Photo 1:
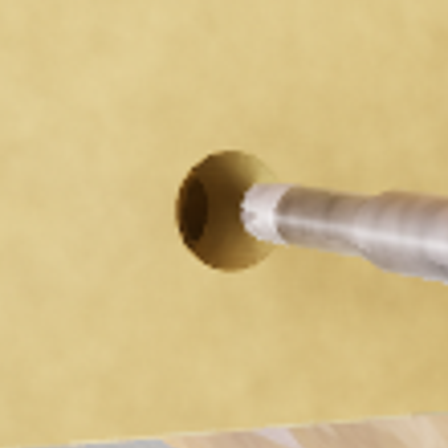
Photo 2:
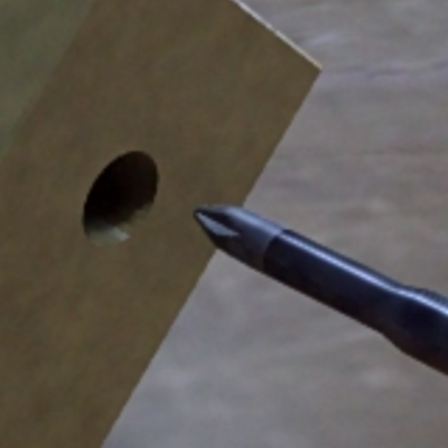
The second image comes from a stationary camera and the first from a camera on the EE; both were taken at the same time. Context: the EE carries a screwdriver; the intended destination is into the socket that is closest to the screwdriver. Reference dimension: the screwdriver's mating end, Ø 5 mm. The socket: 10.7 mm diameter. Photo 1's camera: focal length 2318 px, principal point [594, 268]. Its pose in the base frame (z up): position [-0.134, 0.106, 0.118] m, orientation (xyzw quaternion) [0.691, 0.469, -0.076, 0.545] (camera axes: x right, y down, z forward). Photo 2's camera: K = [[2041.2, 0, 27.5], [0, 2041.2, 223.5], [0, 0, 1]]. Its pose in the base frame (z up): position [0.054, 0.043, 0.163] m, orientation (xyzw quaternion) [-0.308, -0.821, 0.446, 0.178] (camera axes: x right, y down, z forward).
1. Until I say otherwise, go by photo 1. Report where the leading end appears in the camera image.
[247, 207]
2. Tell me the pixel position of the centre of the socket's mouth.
[231, 211]
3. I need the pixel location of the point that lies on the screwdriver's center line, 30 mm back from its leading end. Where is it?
[410, 233]
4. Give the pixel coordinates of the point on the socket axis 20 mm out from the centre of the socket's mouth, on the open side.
[339, 214]
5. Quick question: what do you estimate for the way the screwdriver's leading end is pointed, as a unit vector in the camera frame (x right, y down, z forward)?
[-0.53, -0.08, 0.85]
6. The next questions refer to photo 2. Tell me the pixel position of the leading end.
[198, 212]
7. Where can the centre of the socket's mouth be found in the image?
[120, 199]
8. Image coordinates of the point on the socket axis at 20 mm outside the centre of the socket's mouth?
[265, 284]
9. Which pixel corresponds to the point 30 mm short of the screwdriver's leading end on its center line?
[437, 331]
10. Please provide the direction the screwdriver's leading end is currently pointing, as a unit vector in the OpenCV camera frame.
[-0.66, -0.36, 0.66]
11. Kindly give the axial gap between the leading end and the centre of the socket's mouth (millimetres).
8.8 mm
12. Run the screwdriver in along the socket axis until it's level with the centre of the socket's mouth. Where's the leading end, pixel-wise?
[136, 177]
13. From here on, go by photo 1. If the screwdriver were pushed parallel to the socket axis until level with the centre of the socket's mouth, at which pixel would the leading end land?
[203, 206]
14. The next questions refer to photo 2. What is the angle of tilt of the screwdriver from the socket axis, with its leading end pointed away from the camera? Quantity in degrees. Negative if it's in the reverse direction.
3
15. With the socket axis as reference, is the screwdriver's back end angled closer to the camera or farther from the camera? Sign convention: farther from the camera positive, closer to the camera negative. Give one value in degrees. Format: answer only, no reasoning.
-3
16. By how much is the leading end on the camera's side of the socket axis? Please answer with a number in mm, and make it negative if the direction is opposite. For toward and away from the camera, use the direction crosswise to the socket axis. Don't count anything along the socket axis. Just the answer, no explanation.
-0.5
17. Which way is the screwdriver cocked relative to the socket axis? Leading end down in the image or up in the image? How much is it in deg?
down, 3°
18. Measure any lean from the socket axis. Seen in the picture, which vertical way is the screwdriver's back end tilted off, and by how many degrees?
Up, 3°
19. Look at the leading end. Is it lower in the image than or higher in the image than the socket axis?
higher
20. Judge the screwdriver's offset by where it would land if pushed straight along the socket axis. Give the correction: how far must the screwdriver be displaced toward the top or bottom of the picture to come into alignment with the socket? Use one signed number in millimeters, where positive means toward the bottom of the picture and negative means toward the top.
+2.7 mm
